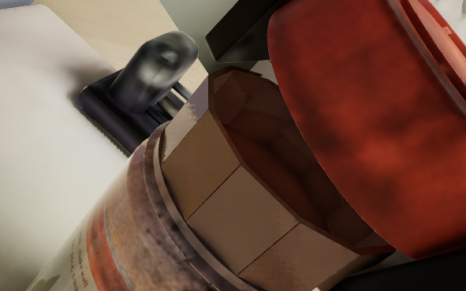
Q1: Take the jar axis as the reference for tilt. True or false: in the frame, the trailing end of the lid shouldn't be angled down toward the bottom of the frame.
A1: True

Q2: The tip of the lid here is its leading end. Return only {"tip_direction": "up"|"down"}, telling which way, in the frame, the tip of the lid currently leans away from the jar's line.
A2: {"tip_direction": "up"}

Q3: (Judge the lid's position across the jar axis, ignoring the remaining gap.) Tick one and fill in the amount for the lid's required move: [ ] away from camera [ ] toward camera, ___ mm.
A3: Toward camera, 5.1 mm

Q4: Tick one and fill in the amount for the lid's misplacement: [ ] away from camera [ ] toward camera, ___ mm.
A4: Away from camera, 5.1 mm

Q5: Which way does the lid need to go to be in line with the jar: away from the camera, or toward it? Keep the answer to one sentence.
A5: It needs to go toward the camera.

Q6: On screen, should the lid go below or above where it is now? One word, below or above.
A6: above

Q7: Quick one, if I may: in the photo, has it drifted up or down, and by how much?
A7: Down, 3.6 mm

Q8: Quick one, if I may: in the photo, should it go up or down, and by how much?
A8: Up, 3.6 mm
